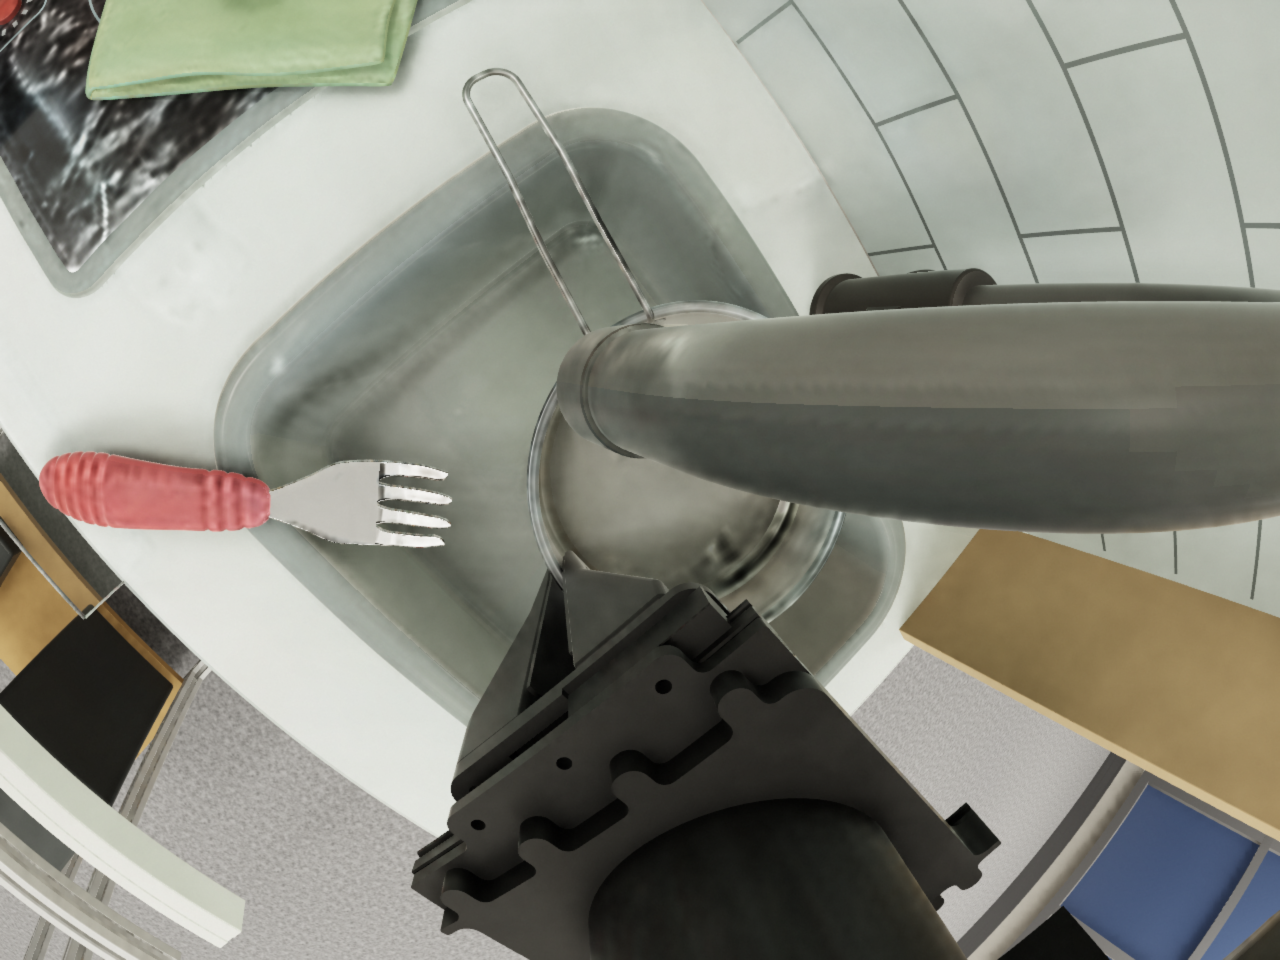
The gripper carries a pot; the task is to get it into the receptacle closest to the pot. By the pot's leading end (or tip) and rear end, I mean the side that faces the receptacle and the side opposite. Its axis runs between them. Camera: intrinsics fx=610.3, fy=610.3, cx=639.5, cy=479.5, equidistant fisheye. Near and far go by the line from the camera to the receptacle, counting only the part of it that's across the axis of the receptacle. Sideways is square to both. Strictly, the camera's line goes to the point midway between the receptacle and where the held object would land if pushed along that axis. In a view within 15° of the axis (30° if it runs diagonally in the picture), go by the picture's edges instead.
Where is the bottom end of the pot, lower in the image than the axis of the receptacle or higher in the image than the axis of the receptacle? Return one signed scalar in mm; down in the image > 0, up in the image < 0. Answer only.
-20.4

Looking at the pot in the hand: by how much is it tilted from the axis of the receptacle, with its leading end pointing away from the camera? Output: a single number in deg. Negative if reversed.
5.2

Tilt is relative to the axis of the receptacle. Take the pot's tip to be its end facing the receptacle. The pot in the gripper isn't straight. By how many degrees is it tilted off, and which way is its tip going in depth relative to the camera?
5.2°, tip away from the camera

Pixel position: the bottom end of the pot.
[675, 469]

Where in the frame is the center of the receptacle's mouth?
[643, 523]

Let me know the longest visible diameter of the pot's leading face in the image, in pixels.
277 px

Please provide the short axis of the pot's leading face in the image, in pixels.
257 px

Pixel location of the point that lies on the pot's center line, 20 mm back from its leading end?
[700, 479]

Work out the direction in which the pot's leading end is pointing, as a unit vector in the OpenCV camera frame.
[-0.30, -0.16, 0.94]

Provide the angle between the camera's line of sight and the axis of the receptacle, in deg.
27.3°

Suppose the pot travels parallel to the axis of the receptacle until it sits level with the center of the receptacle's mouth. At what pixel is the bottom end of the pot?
[669, 467]

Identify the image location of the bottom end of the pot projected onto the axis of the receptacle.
[649, 527]
